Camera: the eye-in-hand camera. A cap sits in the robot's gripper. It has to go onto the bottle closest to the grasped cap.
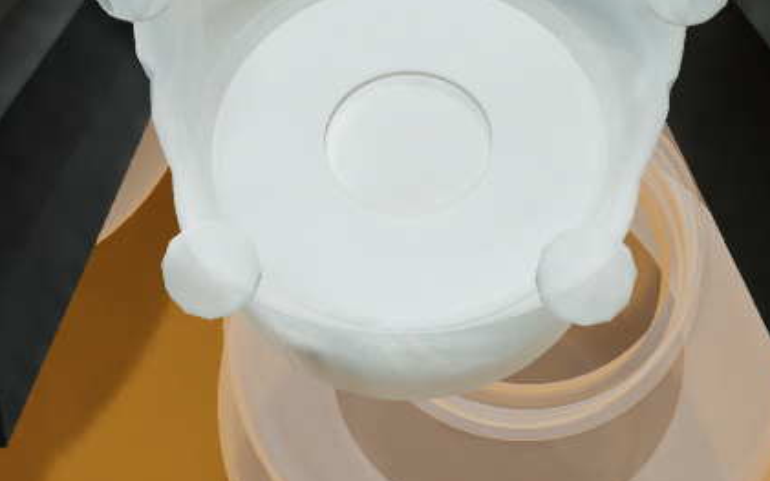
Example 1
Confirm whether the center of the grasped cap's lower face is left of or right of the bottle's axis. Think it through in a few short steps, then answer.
Bottom at [410, 217], bottle at [525, 231]
Gap along the axis ≈ 9.8 mm
Pushed straight on, it lands at [413, 244]
Its miss has a component of 111.6 px left
Scale that way ≈ 9.49 px/mm
Offset = 111.6 / 9.49 = 11.8 mm
Answer: Left

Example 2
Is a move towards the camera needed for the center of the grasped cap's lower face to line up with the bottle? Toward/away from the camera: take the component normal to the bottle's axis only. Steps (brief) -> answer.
Bottom at [410, 217], bottle at [525, 231]
Gap along the axis ≈ 9.8 mm
Pushed straight on, it lands at [413, 244]
Its miss has a component of 17.2 px towards the camera
Scale that way ≈ 9.13 px/mm
Offset = 17.2 / 9.13 = 1.9 mm
Answer: No

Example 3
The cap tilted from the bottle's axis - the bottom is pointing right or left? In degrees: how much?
0°

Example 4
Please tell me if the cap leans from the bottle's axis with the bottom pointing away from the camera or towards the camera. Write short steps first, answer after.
If it were straight, the cap would be seen about 17° from end-on
It's seen about 27° from end-on
Its upper end leans 27 - 17 = 10° away from the camera, so its bottom points towards the camera
Answer: Towards

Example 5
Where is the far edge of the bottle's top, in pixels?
[531, 67]

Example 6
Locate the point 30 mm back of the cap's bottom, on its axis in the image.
[404, 42]

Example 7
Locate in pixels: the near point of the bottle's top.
[519, 404]

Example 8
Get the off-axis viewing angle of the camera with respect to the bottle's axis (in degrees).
17°

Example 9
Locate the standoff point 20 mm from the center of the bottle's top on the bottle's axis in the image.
[536, 169]
